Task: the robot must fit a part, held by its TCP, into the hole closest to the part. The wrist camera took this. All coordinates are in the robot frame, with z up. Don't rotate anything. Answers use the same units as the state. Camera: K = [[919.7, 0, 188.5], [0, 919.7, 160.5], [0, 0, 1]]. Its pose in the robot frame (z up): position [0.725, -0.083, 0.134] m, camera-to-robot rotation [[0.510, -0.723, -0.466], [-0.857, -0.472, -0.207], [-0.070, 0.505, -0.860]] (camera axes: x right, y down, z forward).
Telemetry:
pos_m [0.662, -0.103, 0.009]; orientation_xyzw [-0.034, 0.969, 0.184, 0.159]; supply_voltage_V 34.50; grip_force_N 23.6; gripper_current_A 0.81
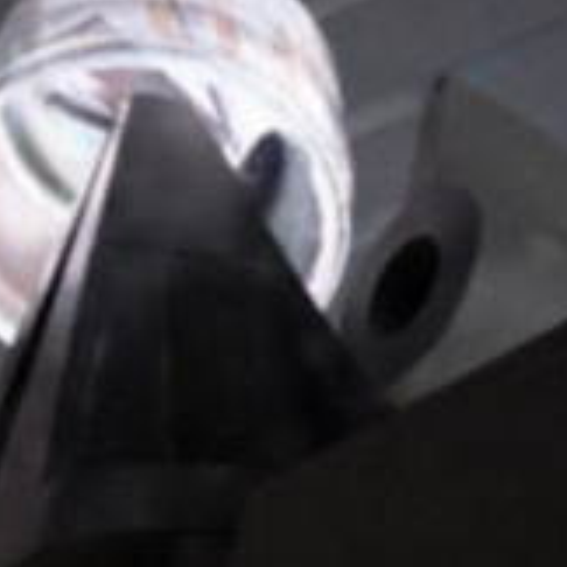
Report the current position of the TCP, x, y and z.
[0.662, -0.103, 0.009]
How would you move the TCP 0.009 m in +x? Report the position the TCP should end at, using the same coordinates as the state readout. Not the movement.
[0.671, -0.103, 0.009]
